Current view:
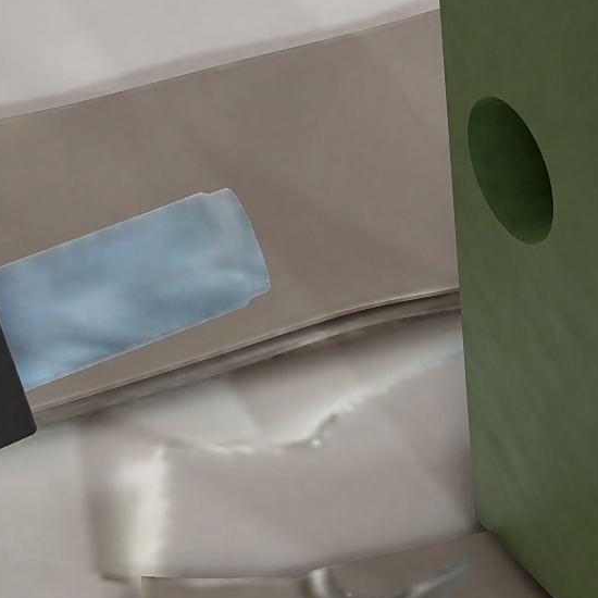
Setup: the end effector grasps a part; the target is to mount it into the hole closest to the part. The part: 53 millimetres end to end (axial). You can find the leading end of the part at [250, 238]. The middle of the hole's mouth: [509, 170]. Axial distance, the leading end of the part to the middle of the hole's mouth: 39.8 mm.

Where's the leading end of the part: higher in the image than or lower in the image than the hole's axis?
Higher
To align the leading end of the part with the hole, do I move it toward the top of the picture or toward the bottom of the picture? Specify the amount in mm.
Down, 2.9 mm
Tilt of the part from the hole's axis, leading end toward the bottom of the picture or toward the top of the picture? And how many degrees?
Up, 2°
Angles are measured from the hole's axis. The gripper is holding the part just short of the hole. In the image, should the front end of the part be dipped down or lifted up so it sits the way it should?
down
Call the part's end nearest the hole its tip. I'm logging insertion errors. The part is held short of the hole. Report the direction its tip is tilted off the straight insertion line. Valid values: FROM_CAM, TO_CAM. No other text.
TO_CAM
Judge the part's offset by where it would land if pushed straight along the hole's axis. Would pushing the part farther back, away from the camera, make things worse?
No
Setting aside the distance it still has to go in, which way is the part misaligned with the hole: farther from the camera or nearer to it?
Nearer
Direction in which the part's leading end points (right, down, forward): [0.89, -0.36, 0.28]
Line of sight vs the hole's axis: 64°
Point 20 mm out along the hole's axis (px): [380, 216]
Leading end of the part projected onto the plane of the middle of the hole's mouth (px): [519, 144]
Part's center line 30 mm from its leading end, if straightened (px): [25, 317]
